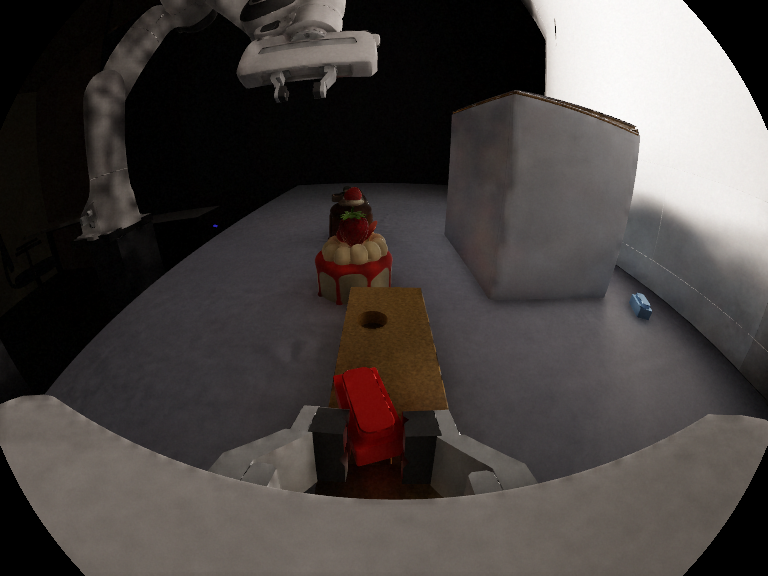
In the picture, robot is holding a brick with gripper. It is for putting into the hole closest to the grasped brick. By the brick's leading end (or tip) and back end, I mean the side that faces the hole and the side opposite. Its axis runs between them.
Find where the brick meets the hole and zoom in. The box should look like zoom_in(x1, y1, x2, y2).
zoom_in(270, 370, 420, 520)
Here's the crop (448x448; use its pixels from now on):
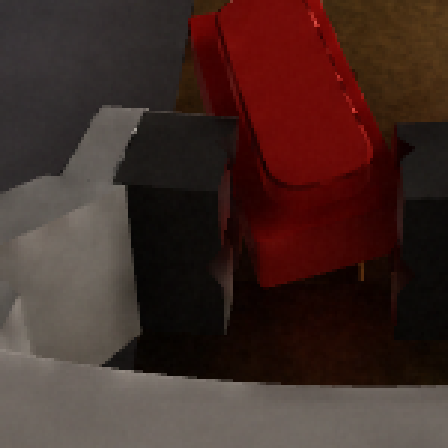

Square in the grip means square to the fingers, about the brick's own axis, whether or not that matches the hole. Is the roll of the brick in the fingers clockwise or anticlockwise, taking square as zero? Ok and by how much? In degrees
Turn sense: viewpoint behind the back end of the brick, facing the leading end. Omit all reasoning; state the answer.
20 degrees anticlockwise

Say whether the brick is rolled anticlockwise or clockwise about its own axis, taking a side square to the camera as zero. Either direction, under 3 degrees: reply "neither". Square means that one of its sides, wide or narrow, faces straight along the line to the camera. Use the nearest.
anticlockwise

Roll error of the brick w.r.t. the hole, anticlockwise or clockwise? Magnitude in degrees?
19 degrees anticlockwise

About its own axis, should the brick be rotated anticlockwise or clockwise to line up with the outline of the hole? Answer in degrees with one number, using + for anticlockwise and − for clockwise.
-19

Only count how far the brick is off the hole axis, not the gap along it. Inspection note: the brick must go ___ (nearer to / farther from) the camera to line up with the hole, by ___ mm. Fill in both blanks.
Farther from, 3.9 mm
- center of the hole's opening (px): (289, 167)
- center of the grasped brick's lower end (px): (291, 155)
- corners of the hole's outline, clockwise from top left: (230, 67), (358, 69), (363, 283), (206, 279)
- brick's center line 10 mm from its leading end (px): (288, 103)
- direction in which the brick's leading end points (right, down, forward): [-0.01, 0.88, 0.48]
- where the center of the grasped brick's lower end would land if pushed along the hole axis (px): (293, 192)
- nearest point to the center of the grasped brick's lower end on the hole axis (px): (287, 128)
